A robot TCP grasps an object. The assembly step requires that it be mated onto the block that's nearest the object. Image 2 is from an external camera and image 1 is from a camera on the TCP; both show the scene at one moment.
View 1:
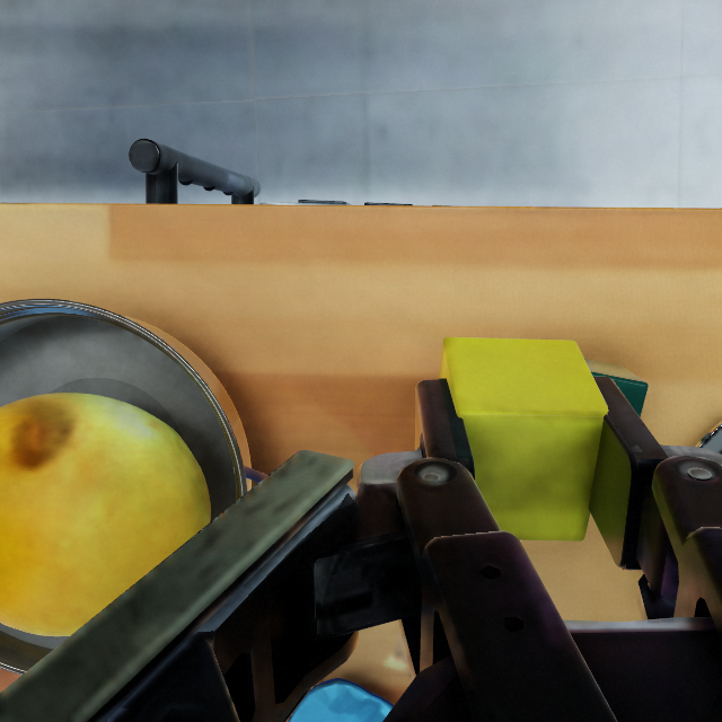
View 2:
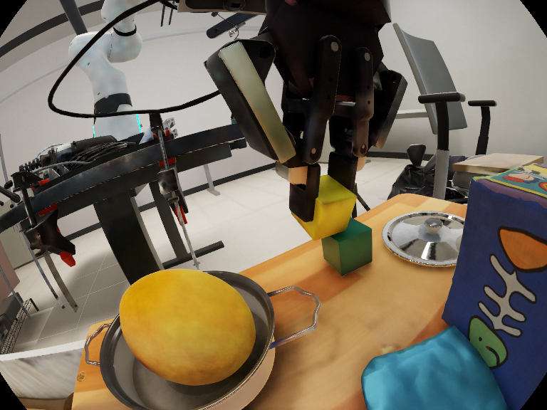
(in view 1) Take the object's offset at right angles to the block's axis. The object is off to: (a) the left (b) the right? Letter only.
a
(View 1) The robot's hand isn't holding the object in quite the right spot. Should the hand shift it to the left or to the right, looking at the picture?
It should shift it to the right.
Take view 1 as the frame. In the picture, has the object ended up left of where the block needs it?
Yes
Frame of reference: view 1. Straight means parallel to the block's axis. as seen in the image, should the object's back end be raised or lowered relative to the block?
it should be raised.
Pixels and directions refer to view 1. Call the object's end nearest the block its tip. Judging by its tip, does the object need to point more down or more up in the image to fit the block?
down
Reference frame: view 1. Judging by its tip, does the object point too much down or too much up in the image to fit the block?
up
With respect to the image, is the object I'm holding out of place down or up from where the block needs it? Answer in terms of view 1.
up
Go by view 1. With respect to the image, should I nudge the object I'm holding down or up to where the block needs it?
down
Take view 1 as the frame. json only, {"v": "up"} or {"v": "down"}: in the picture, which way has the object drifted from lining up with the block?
{"v": "up"}
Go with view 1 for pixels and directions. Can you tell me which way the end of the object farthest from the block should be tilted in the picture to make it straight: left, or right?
Left
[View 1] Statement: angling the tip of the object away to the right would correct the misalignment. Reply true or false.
true
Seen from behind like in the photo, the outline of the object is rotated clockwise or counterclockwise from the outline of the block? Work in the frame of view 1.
counterclockwise
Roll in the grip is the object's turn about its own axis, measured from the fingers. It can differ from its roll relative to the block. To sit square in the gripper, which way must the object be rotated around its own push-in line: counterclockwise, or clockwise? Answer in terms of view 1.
It must be rotated counterclockwise, by 3 degrees.
